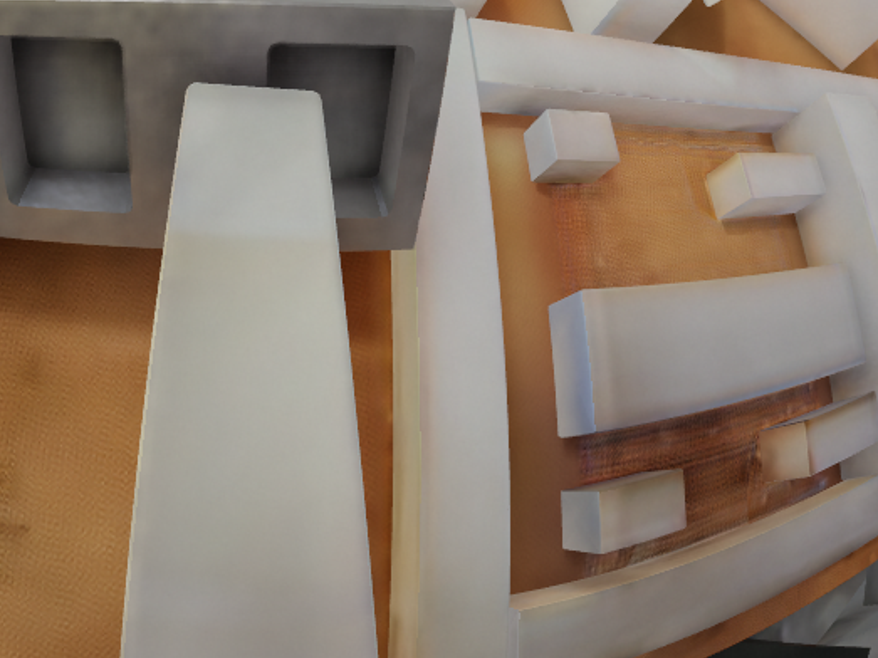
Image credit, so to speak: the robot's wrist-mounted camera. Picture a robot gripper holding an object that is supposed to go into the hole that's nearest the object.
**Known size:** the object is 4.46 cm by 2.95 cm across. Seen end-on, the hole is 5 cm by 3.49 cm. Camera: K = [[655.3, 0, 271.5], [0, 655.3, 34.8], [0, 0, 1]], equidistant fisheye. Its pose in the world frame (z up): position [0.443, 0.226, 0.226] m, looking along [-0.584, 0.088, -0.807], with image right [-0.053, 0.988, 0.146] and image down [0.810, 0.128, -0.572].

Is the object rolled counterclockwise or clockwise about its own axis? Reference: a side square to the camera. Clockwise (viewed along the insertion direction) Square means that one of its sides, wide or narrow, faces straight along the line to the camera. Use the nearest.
Clockwise

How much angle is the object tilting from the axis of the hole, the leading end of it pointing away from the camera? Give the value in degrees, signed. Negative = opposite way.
-10

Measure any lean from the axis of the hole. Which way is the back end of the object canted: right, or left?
It's canted left.

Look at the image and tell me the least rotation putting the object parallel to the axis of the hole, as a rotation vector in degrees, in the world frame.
[0, -11, 0]

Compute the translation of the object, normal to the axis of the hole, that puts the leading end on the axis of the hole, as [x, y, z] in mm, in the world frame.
[-2.6, 21.0, 4.0]

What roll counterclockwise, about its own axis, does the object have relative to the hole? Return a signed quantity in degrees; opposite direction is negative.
-3

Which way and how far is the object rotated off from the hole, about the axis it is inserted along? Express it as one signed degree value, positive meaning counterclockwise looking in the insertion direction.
-3°

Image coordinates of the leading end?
(247, 158)

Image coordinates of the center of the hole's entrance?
(334, 137)

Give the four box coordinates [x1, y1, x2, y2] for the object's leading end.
[185, 79, 320, 222]

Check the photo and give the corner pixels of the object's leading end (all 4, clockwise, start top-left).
(188, 79), (320, 88), (297, 222), (185, 215)

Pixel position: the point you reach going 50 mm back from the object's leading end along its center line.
(244, 339)

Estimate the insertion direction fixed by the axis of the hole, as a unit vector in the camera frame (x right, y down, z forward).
[-0.03, -0.37, 0.93]

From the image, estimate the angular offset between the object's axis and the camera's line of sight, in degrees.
43 degrees

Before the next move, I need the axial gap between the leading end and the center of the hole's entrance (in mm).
6.0 mm

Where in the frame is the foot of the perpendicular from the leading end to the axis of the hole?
(337, 150)
